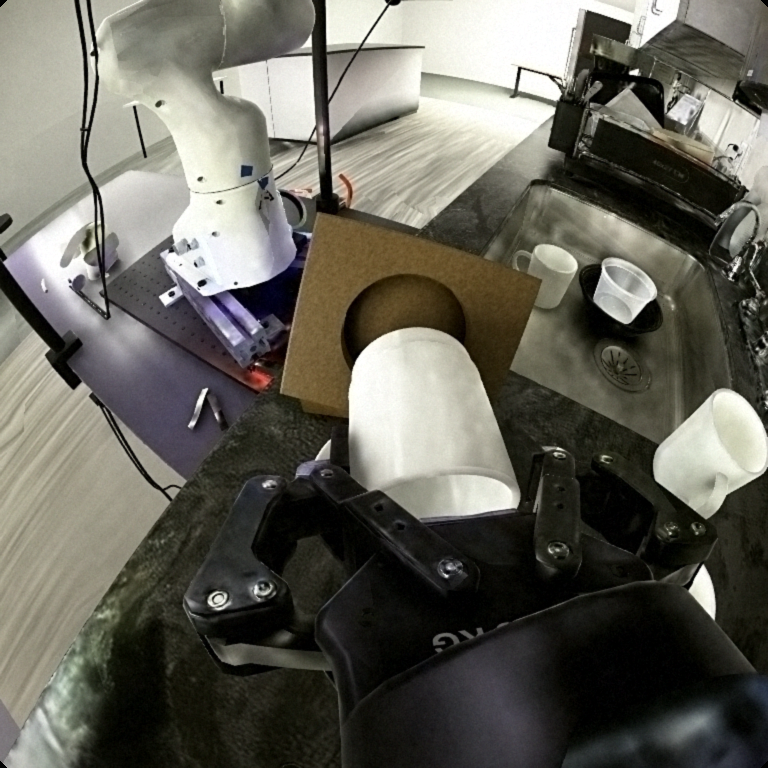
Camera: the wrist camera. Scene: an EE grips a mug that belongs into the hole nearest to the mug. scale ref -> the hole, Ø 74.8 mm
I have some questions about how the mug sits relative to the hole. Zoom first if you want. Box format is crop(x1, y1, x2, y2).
crop(290, 180, 680, 570)
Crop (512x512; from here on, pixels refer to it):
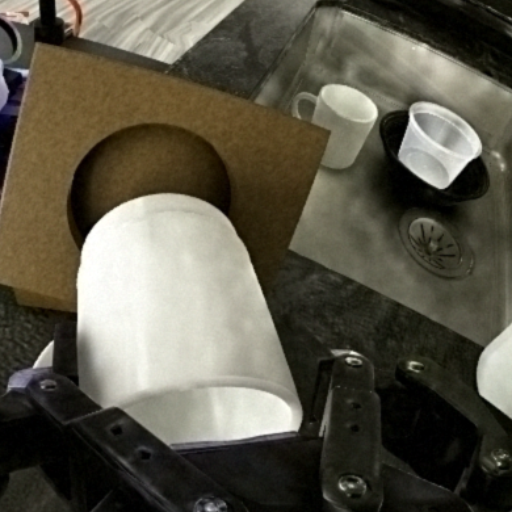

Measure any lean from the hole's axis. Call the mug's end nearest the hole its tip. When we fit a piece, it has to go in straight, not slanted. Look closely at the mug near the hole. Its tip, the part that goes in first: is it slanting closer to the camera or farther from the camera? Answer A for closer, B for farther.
A

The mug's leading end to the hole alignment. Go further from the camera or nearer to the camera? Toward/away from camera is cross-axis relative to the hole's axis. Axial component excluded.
nearer

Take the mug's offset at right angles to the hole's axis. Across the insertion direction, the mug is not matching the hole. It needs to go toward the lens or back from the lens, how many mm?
Toward the lens, 17.3 mm.
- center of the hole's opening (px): (153, 209)
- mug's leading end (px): (160, 257)
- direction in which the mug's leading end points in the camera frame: [-0.06, -0.67, 0.74]
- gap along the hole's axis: 12.1 mm
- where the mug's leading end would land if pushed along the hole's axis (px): (158, 247)
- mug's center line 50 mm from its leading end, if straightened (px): (171, 315)
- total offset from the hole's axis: 17.4 mm
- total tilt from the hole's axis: 19 degrees
